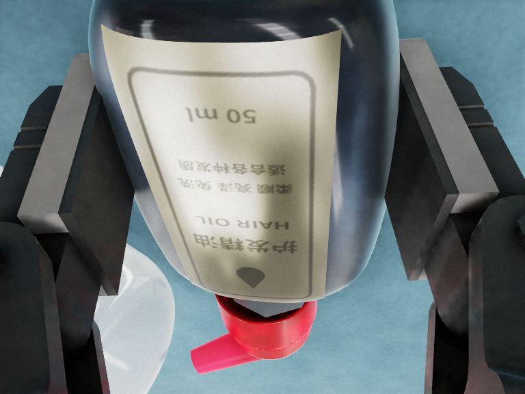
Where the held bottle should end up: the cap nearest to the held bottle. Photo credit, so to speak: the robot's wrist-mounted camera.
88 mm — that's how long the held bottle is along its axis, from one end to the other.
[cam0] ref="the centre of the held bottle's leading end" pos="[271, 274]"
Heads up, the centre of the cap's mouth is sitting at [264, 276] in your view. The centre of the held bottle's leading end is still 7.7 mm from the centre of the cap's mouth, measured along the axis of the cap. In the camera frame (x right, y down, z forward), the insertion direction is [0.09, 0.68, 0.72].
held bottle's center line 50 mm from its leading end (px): [256, 151]
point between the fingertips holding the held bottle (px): [252, 103]
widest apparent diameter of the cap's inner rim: 92 px
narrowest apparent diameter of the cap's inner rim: 76 px
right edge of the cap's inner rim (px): [310, 270]
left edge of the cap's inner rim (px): [219, 283]
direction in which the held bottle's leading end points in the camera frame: [0.07, 0.62, 0.78]
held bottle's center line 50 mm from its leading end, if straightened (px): [253, 136]
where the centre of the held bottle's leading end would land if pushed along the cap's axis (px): [273, 288]
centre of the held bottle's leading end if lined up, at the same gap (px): [262, 261]
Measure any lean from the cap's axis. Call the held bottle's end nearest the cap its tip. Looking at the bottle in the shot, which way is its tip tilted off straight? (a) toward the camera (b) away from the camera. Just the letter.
b
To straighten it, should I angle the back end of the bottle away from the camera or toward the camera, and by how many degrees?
Away from the camera, 5.2 degrees
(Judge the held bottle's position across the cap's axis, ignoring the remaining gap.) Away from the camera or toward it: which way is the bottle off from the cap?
toward
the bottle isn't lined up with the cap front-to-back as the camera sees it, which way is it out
forward, toward the camera
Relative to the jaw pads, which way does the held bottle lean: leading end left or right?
right
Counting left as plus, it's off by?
-2.1 mm
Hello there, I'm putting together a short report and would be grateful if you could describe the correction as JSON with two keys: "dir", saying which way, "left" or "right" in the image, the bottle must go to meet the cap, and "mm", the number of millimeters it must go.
{"dir": "left", "mm": 2.1}
